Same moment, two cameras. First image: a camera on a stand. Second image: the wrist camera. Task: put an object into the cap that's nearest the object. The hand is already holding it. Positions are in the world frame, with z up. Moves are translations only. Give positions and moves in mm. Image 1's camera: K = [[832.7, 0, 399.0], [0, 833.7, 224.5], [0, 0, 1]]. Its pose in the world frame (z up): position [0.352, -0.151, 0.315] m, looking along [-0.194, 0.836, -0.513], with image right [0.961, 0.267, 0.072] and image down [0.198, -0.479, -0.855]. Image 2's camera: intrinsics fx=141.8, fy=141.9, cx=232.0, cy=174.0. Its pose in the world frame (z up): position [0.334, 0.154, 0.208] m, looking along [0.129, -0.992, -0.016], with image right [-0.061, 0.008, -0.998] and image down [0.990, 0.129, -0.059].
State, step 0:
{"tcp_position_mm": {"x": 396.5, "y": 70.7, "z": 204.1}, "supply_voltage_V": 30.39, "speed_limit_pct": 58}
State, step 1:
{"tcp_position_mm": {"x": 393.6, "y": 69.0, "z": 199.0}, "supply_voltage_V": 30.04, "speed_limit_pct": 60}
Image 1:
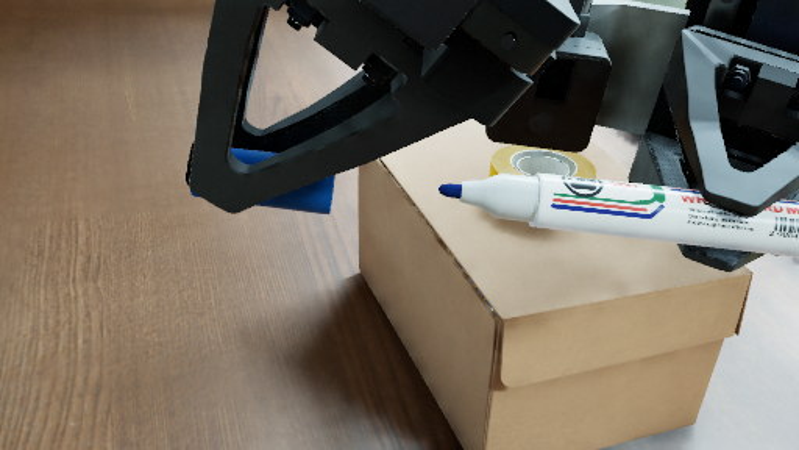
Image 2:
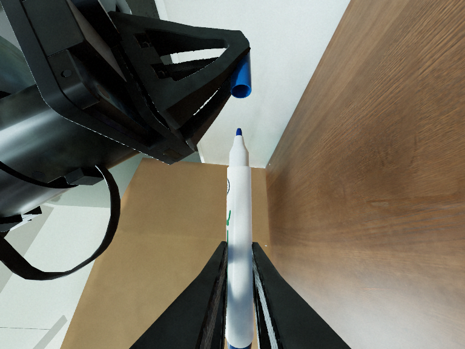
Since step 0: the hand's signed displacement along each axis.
{"x": -2.9, "y": -1.7, "z": -5.1}

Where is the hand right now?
{"x": 393.6, "y": 69.0, "z": 199.0}
